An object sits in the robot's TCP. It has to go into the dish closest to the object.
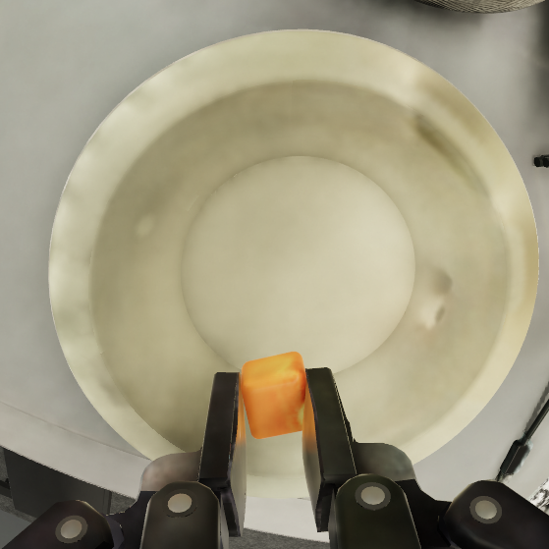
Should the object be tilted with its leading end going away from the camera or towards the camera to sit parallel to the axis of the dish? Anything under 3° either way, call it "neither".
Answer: away
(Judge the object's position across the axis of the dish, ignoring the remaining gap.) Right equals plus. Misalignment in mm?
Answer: -14.3 mm
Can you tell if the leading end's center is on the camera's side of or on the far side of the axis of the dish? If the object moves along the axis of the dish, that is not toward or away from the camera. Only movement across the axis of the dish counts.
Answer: far side
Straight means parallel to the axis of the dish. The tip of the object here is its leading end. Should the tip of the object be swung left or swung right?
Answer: It should be swung left.
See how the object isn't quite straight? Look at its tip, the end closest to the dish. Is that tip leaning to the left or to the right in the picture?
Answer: Right
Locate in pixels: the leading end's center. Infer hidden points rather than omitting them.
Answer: [275, 382]
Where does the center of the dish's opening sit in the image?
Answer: [315, 323]
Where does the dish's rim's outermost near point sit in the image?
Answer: [268, 85]
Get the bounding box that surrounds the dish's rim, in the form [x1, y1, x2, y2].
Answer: [92, 84, 507, 476]
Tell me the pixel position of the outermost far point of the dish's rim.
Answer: [339, 471]
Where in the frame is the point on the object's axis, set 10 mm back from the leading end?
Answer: [277, 407]
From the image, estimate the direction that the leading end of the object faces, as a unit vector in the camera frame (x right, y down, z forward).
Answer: [-0.05, -0.55, 0.83]
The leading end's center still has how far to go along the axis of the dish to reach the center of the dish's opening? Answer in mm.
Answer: 8.9 mm
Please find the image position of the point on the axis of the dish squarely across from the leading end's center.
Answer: [320, 338]
